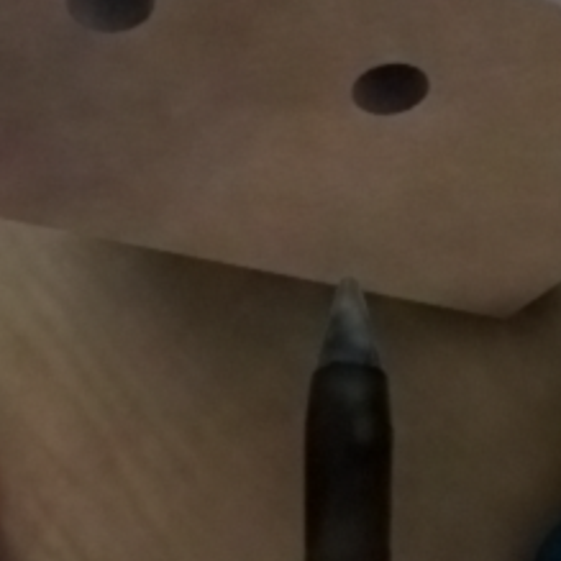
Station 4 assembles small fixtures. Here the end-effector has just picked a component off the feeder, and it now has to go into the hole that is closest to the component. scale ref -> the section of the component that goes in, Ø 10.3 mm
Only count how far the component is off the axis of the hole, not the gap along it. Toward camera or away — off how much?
1.0 mm toward the camera.
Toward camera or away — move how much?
1.0 mm away from the camera.
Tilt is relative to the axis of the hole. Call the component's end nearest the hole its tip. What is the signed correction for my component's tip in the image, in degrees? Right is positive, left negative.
-7°
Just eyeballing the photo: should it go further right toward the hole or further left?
It should go further right.
